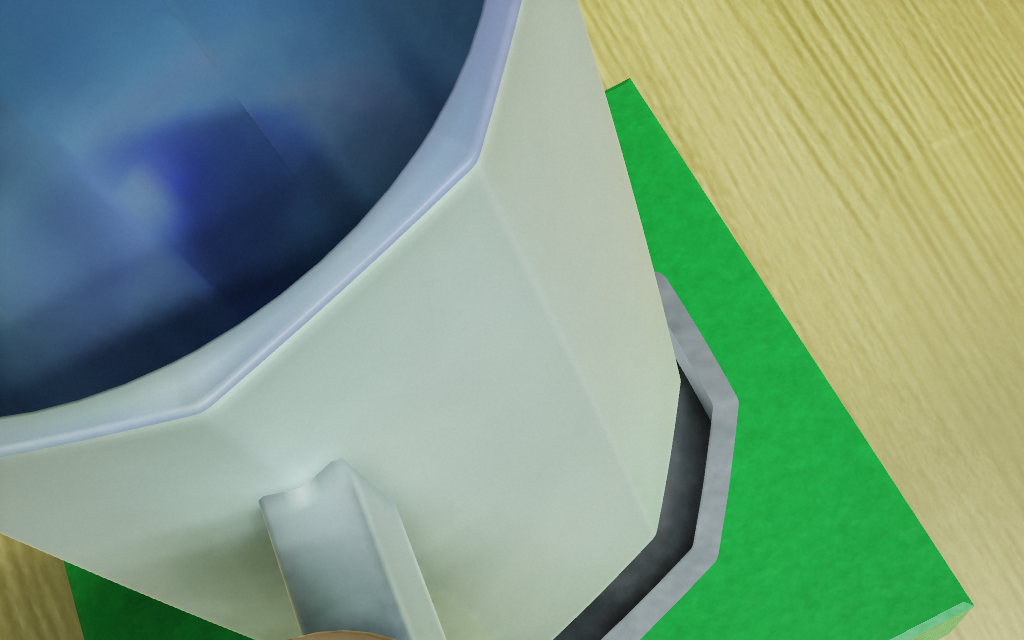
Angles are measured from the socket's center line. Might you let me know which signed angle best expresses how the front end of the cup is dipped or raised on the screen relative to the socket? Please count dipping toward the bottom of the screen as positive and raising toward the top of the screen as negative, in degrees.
+2°

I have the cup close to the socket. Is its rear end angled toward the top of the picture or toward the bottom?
Top

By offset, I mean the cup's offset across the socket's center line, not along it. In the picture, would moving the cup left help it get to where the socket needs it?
No

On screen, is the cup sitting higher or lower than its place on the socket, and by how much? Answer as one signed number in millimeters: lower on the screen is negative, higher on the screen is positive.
-8.2 mm

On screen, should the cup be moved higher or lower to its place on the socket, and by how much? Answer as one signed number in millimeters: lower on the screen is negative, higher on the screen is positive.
+8.2 mm

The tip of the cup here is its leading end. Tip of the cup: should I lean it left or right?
Left.

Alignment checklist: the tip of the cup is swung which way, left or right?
right
